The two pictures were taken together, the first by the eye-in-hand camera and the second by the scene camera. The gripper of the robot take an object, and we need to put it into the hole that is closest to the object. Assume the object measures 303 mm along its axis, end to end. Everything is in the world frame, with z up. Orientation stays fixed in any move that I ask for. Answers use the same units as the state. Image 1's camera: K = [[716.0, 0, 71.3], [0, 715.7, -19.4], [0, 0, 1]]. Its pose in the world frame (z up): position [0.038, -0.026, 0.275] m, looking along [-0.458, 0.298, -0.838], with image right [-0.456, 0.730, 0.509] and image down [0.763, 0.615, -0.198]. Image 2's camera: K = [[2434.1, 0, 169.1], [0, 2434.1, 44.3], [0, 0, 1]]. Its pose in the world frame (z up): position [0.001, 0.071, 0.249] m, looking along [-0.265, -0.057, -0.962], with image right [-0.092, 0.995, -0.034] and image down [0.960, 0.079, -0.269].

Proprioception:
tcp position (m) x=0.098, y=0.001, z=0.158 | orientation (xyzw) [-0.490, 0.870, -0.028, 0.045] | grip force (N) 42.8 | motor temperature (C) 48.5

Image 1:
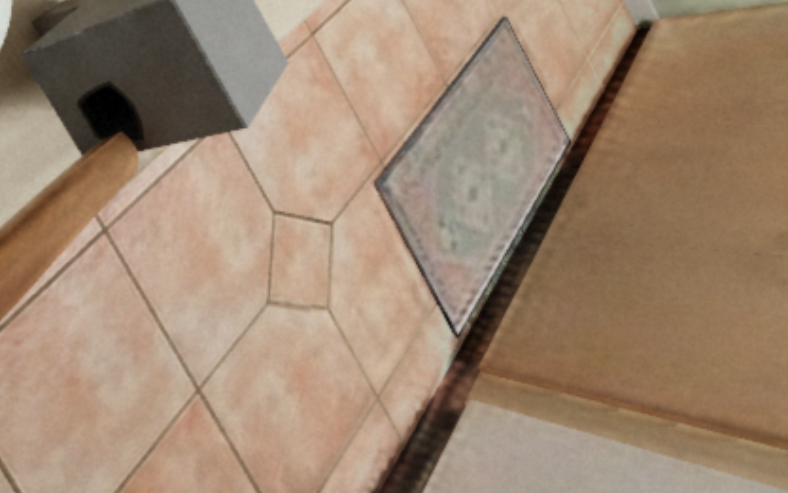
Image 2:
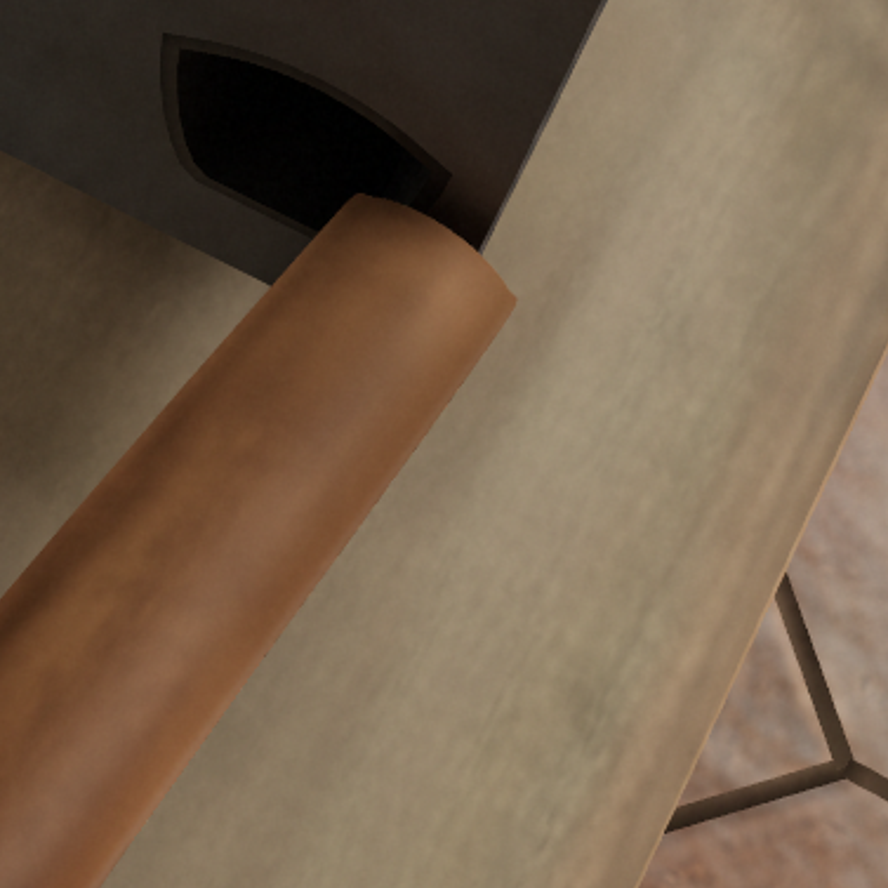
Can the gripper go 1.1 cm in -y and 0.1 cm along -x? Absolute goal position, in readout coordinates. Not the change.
x=0.097, y=-0.010, z=0.158
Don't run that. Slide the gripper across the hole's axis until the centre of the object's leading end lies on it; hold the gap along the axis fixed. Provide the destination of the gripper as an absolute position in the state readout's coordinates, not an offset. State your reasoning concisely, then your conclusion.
Now at x=0.098, y=0.001, z=0.158
Move by x=-0.005, y=-0.010, z=0.002
x: 0.098 - 0.005 = 0.093
y: 0.001 - 0.010 = -0.009
z: 0.158 + 0.002 = 0.160
Answer: x=0.093, y=-0.009, z=0.160
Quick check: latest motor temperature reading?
48.5 C
